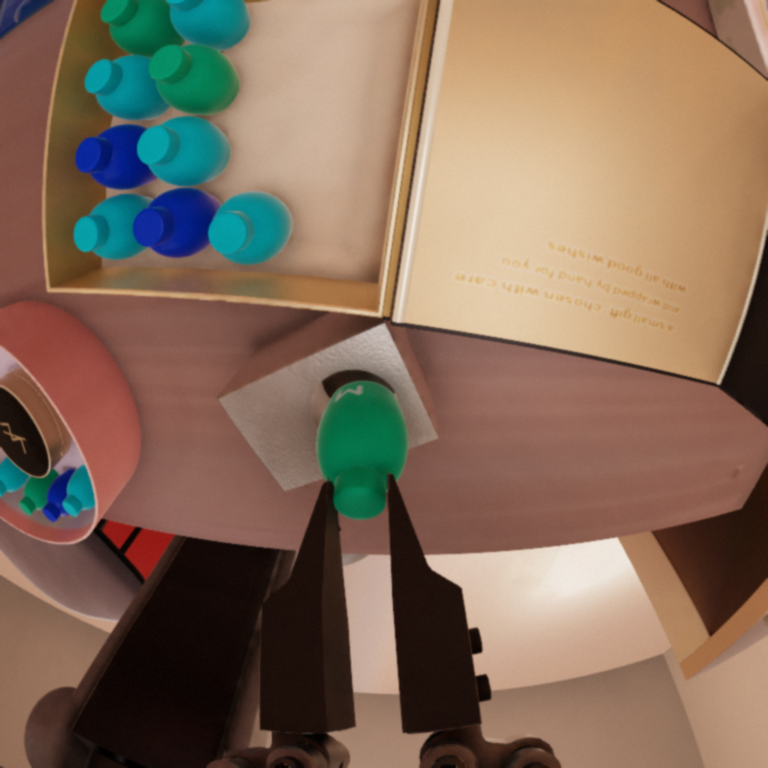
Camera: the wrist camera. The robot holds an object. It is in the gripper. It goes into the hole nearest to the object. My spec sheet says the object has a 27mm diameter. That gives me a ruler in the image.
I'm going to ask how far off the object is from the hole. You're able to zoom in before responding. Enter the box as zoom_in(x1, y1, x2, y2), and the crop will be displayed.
zoom_in(220, 280, 480, 540)
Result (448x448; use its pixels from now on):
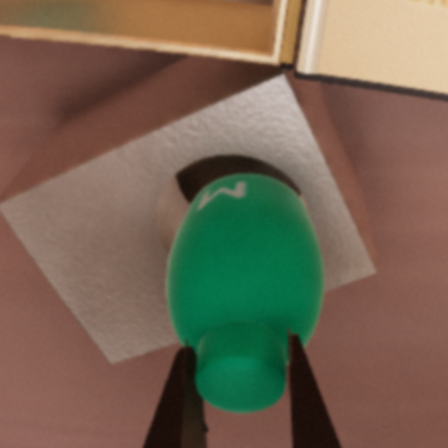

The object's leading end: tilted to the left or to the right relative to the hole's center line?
Left

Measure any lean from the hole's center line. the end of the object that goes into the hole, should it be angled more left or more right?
right

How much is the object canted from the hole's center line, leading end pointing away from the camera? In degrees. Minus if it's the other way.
-5

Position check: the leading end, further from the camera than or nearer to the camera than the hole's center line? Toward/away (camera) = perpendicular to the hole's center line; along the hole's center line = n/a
Nearer

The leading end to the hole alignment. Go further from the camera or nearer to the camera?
Further

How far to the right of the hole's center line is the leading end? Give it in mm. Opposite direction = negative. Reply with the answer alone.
3.0

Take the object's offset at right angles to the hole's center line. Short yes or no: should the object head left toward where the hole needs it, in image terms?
Yes

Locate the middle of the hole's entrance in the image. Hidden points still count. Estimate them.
(232, 225)

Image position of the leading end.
(248, 221)

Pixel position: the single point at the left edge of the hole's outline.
(155, 214)

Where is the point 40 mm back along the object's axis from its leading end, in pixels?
(240, 383)

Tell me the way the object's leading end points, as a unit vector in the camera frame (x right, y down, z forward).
[-0.01, -0.53, 0.85]

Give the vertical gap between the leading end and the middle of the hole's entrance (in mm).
2.3 mm

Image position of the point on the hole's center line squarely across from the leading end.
(231, 231)

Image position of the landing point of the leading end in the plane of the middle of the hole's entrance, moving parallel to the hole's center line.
(248, 215)

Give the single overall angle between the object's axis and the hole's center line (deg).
6°
